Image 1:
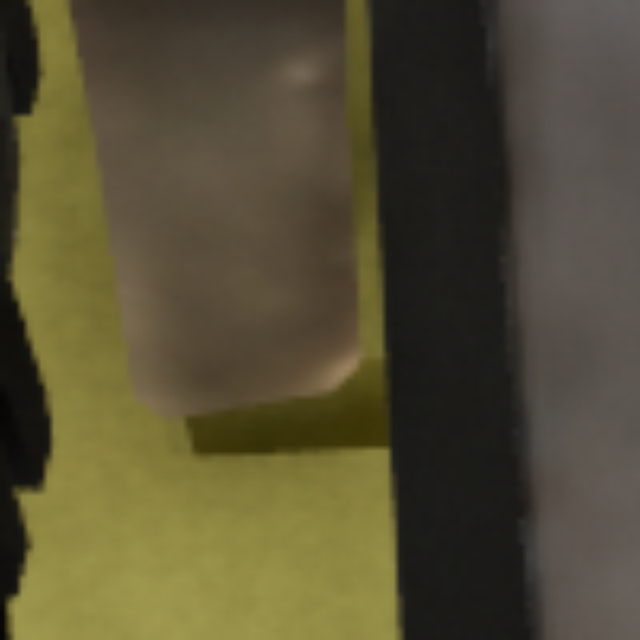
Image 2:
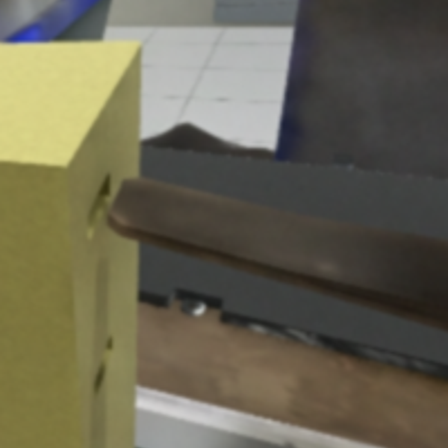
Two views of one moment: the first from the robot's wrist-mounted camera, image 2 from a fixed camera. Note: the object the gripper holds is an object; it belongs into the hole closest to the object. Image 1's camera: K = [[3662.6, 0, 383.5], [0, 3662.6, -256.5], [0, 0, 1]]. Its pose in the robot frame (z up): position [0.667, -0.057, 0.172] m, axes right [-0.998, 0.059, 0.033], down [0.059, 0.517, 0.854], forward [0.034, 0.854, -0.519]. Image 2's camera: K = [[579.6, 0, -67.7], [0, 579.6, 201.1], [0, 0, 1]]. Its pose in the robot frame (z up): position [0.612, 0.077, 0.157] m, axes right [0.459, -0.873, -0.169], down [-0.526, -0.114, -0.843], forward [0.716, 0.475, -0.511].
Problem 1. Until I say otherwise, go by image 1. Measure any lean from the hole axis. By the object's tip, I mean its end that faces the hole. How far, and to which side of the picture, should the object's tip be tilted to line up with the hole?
4° to the right

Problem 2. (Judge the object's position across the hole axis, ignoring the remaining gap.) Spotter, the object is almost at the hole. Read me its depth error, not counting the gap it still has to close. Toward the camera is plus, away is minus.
-1.0 mm

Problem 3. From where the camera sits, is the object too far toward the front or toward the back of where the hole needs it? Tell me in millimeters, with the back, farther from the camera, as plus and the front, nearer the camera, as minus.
+1.0 mm

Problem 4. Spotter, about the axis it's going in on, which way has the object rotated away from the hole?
Counterclockwise

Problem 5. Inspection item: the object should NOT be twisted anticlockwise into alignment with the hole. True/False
True

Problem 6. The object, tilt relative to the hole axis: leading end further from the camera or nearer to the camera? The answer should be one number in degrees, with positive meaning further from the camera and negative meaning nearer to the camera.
-6

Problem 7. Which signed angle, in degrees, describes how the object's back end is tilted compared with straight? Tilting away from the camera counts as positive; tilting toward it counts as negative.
+6°

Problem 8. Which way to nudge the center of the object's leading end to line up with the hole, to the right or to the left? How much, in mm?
right, 2.0 mm
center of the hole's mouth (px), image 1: [299, 406]
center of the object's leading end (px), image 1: [246, 384]
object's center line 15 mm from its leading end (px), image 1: [229, 206]
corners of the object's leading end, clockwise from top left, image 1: [139, 378], [344, 344], [353, 389], [146, 424]
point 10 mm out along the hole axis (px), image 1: [280, 318]
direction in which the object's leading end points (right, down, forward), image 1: [0.02, 0.62, 0.79]
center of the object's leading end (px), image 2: [114, 201]
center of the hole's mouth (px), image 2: [99, 205]
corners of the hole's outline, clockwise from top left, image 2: [109, 170], [110, 196], [88, 242], [87, 215]
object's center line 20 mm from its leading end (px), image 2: [280, 240]
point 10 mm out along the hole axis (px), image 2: [179, 214]
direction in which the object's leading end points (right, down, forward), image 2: [-0.86, -0.24, 0.44]
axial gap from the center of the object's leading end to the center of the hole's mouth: 1.5 mm
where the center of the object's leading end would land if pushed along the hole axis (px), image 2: [103, 200]
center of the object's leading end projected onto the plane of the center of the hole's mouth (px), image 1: [249, 396]
